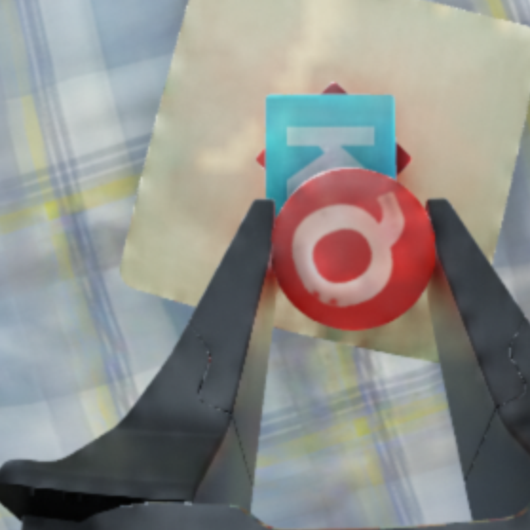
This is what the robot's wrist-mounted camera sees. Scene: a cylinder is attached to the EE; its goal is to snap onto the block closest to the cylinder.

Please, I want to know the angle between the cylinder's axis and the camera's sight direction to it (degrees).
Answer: 6
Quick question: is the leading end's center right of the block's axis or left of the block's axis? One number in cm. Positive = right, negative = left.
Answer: 0.4
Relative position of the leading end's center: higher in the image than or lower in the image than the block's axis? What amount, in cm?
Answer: 1.7 cm lower
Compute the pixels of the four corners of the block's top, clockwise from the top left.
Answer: (264, 93), (395, 93), (397, 225), (265, 226)
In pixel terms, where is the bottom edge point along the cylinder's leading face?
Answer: (348, 304)
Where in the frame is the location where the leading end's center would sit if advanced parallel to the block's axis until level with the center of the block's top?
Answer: (347, 235)
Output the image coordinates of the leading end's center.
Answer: (348, 236)
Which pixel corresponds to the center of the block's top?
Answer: (330, 159)
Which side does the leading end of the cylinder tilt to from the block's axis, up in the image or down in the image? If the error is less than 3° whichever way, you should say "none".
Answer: none
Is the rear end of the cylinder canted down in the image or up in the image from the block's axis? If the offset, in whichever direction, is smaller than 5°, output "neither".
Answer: neither
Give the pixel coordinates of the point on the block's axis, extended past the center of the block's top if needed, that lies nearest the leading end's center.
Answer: (330, 159)
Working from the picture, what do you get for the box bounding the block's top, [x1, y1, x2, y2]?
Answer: [264, 93, 397, 226]
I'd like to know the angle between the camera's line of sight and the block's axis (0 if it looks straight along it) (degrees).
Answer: 1
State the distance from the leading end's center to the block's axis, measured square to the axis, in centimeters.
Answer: 1.7
